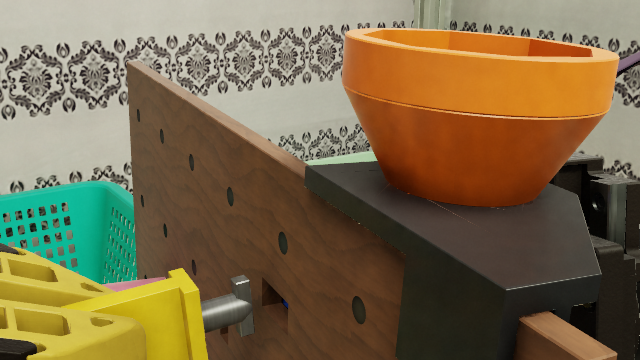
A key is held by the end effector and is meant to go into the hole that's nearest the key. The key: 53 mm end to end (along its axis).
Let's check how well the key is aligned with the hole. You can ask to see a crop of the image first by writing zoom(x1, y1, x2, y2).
zoom(90, 110, 340, 360)
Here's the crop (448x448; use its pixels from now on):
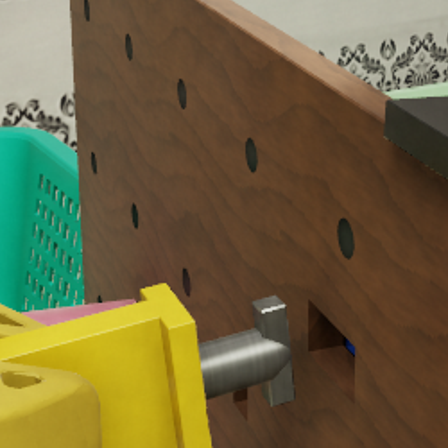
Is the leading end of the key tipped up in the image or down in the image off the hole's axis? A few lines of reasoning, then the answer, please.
Leading end at (286,347)
20 mm back along its center line: (155,385)
If it were straight, that would be at (154,372)
The difference has a component of 12.7 px down in the image
At about 7.15 px/mm, that's 12.7 / 7.15 = 1.8 mm
Its tail end leans asin(1.8 / 20) = 5° that way, so its leading end points up in the image
Answer: Up
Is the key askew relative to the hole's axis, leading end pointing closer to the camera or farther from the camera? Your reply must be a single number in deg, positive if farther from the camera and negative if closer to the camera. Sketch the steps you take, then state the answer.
If it were straight, the key would be seen about 71° from end-on
It's seen about 74° from end-on
Its tail end leans 74 - 71 = 3° farther from the camera, so its leading end points closer to the camera
Answer: -3
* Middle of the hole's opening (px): (331,349)
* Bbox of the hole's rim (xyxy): [308, 299, 355, 402]
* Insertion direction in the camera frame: [0.90, -0.11, 0.43]
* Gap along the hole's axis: 7.4 mm
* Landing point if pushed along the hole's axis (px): (332,338)
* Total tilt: 6°
